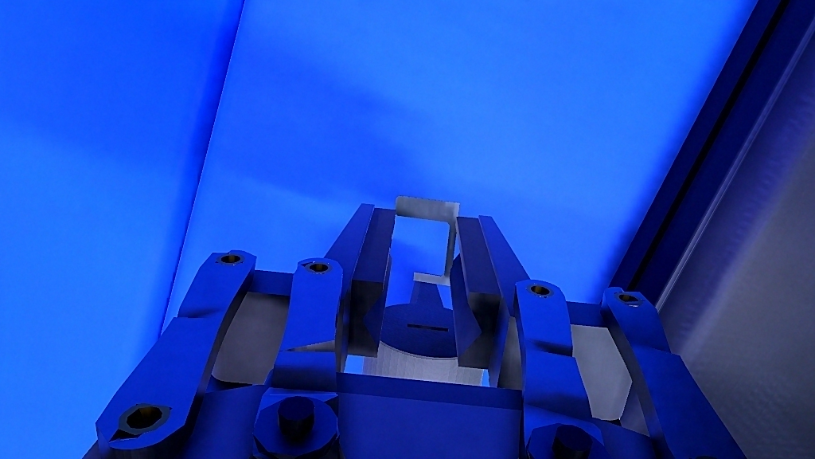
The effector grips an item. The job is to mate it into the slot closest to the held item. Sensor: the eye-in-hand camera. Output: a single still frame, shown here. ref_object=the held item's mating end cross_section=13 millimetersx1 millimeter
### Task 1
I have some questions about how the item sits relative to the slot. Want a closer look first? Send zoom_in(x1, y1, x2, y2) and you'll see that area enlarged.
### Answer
zoom_in(290, 140, 510, 360)
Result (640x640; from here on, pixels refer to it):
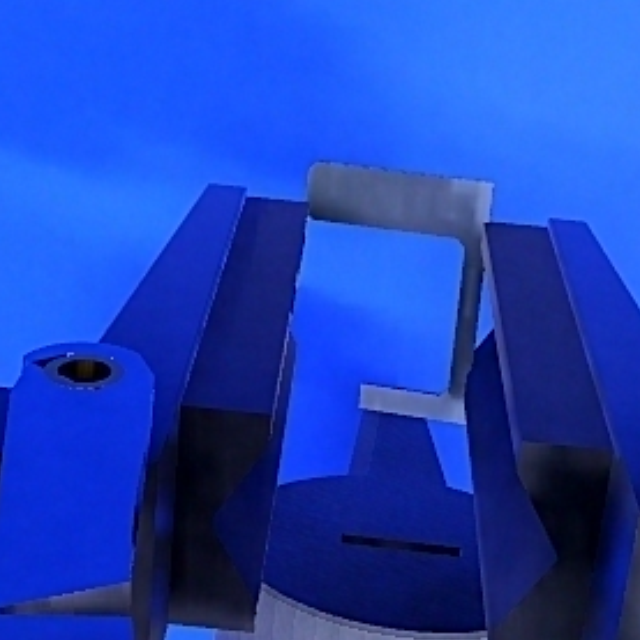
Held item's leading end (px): [412, 415]
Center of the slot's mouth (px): [401, 545]
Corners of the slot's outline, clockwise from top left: [341, 534], [460, 547], [461, 556], [341, 542]
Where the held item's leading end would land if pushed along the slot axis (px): [397, 527]
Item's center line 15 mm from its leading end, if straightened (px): [428, 295]
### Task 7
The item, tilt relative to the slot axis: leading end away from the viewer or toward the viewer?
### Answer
Toward
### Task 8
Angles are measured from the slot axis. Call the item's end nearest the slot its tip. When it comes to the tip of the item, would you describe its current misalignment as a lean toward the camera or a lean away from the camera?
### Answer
Toward
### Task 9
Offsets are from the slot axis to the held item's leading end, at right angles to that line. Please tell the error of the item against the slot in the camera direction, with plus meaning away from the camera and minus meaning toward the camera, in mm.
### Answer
+4.8 mm
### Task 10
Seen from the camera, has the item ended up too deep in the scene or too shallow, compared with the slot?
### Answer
Too deep
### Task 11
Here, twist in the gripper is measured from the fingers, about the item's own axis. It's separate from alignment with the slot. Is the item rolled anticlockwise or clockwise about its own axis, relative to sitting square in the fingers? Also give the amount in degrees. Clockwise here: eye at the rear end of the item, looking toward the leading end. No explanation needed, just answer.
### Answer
11.0° clockwise
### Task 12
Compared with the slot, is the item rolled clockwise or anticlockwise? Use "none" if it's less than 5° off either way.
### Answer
Clockwise
